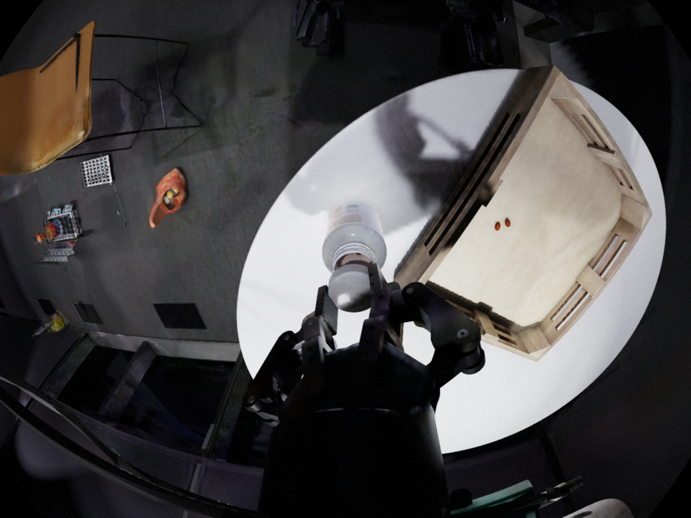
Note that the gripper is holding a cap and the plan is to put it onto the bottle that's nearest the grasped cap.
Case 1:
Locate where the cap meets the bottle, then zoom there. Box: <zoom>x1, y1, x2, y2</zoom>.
<zoom>270, 210, 390, 330</zoom>
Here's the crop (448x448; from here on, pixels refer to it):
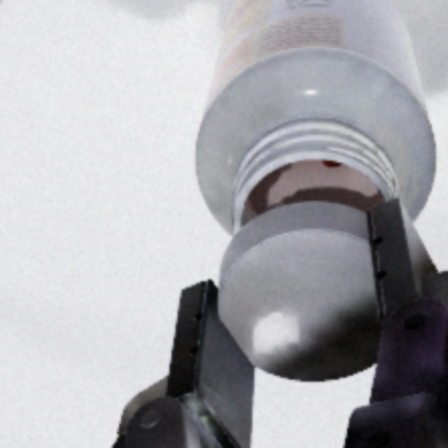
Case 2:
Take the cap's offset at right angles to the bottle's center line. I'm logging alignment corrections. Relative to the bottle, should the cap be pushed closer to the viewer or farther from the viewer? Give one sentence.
It should be pushed closer to the viewer.
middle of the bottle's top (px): (315, 225)
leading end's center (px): (313, 280)
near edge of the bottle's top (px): (315, 151)
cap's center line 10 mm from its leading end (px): (314, 308)
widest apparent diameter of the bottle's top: 167 px
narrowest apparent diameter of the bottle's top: 139 px
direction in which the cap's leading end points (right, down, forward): [0.01, -0.51, 0.86]
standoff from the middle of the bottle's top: 0.0036 m
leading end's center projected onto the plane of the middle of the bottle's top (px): (313, 270)
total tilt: 1.7°
